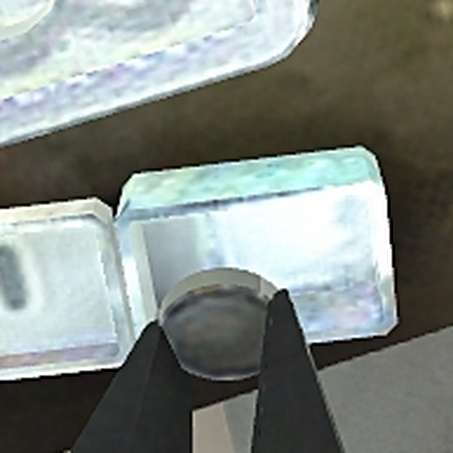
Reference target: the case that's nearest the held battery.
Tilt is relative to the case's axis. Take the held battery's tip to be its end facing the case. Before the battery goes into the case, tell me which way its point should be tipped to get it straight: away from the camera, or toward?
Away
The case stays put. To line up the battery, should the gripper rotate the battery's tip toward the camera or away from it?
Rotate the tip 12° away from the camera.
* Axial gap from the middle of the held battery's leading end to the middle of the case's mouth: 13.1 mm
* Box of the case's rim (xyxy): [126, 191, 385, 351]
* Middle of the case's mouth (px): (258, 274)
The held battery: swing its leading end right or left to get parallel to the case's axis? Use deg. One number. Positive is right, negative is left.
0
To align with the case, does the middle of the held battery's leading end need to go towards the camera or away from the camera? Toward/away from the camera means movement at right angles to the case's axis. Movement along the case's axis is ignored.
Away
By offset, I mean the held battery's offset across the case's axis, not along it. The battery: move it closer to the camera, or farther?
Farther
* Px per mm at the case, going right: 9.8
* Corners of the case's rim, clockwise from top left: (126, 221), (372, 191), (385, 324), (151, 351)
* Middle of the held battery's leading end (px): (225, 310)
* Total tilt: 12 deg
